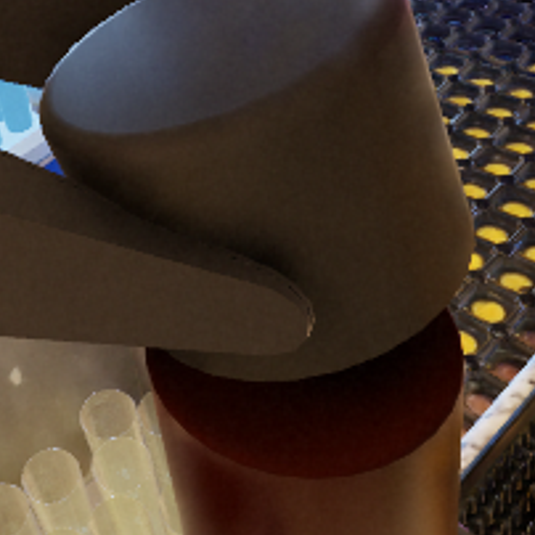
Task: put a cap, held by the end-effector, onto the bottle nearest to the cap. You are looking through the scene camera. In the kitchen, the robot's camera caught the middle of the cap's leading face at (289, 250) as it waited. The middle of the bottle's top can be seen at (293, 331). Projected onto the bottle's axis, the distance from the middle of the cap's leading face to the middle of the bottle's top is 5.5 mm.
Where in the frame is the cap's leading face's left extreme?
(135, 282)

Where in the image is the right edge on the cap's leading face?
(470, 213)

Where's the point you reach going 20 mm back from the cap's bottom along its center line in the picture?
(217, 74)

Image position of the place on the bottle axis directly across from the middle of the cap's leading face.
(289, 292)

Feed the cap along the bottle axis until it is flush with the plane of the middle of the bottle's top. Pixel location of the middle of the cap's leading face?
(293, 290)

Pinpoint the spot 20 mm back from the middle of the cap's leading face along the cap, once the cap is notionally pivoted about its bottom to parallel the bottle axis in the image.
(273, 76)

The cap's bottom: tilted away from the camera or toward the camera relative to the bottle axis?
Toward

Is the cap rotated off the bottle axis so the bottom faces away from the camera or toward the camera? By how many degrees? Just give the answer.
Toward, 6°

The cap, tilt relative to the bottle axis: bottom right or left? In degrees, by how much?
Right, 13°

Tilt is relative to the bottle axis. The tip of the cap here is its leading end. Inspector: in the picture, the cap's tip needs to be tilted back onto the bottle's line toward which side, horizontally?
Left

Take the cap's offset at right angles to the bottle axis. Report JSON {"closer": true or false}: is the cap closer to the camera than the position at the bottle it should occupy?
{"closer": false}

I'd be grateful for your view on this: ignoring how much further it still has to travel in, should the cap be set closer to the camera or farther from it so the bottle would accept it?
closer
